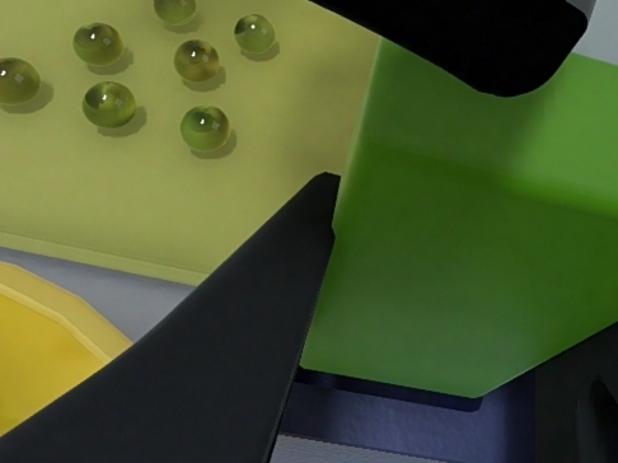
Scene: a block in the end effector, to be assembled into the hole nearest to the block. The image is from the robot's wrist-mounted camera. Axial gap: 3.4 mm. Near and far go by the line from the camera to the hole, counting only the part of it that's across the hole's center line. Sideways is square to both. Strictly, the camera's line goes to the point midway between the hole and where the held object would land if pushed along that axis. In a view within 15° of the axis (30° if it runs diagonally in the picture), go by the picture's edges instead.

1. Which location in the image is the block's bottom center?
(394, 334)
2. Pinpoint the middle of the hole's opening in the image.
(392, 341)
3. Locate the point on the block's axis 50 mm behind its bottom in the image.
(525, 168)
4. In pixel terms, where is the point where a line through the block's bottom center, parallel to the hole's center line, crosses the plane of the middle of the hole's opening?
(391, 341)
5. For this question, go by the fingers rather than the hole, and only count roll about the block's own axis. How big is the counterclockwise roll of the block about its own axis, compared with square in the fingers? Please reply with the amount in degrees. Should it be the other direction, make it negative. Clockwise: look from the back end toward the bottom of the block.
1
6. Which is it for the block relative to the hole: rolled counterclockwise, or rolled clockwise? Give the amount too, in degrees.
counterclockwise, 1°
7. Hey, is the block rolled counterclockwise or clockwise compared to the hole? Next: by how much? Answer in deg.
counterclockwise, 1°
